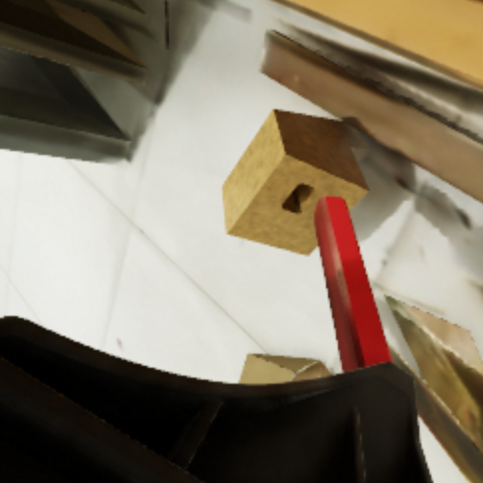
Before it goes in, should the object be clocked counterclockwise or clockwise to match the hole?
clockwise
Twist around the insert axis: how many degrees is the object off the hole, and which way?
22°, counterclockwise
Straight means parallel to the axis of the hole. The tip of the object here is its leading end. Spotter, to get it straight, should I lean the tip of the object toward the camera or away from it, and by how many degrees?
Toward the camera, 4°
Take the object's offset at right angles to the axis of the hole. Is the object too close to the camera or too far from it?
Too close
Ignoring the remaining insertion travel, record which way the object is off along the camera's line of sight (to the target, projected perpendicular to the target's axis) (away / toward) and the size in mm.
Toward, 5.2 mm
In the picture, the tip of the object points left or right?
right
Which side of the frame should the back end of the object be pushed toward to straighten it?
Right
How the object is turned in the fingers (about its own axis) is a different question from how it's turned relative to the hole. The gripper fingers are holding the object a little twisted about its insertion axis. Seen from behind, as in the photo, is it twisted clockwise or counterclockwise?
Counterclockwise
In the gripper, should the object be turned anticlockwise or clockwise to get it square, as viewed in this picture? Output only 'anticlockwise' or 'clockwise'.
clockwise
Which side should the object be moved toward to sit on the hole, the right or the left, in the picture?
left
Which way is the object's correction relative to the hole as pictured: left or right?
Left
